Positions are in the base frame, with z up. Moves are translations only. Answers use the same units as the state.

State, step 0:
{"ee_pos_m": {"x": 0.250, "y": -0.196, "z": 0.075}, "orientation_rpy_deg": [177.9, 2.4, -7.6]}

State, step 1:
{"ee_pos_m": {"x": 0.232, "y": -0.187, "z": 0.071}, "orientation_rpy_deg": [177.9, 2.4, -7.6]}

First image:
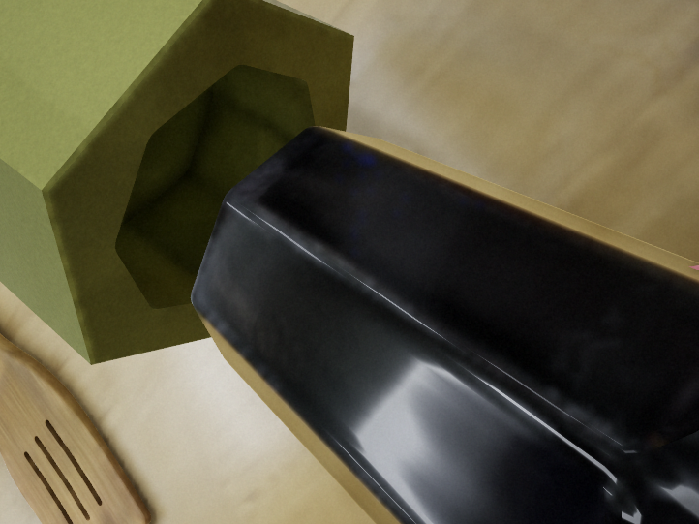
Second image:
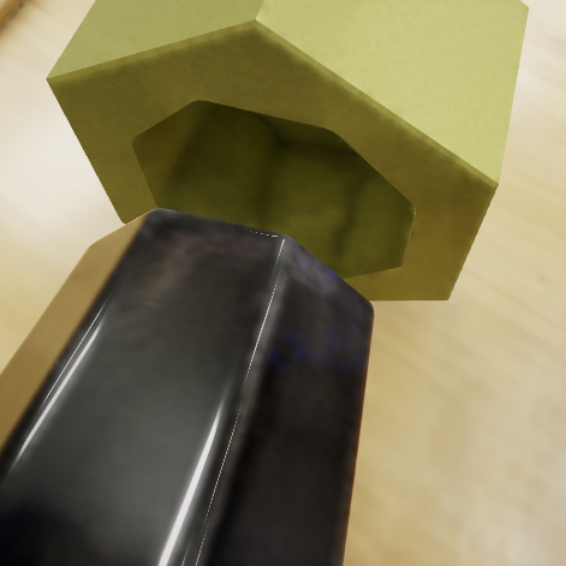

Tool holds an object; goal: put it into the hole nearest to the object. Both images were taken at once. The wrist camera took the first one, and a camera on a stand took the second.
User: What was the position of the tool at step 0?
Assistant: {"x": 0.250, "y": -0.196, "z": 0.075}
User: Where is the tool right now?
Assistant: {"x": 0.232, "y": -0.187, "z": 0.071}
